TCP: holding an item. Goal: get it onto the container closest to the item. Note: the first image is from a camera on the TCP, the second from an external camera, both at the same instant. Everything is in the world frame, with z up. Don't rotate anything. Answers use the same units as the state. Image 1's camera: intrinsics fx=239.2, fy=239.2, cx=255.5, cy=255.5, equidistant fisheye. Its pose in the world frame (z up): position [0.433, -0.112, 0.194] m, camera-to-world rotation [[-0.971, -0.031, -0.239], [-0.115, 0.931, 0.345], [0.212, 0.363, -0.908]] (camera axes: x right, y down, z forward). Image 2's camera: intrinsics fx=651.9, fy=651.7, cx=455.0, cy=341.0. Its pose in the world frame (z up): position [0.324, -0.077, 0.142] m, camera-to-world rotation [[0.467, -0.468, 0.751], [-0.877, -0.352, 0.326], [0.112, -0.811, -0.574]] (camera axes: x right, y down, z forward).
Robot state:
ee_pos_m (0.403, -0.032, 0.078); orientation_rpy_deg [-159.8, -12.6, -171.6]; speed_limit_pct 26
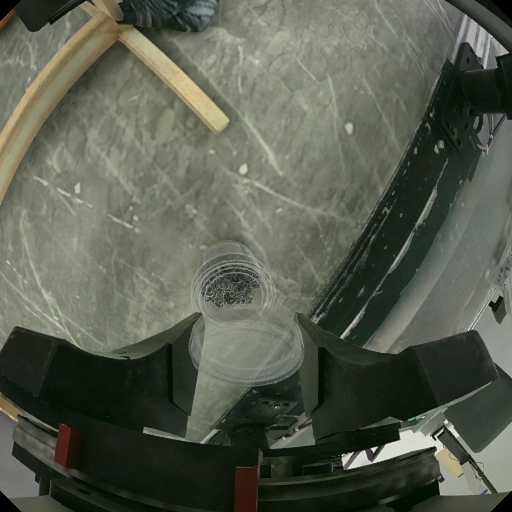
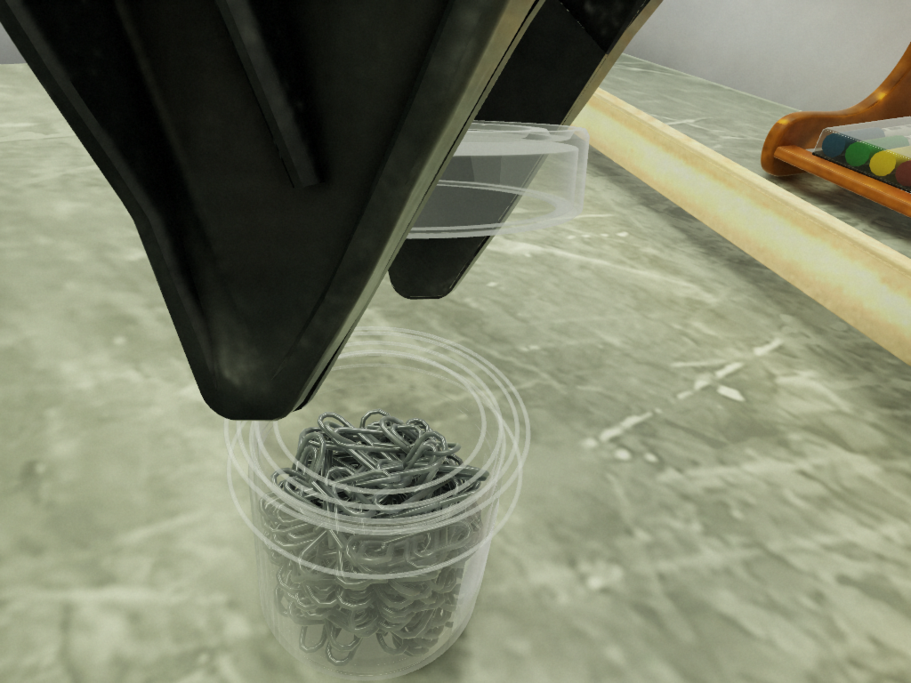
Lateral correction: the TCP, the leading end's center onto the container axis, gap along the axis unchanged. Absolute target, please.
(0.404, -0.032, 0.078)
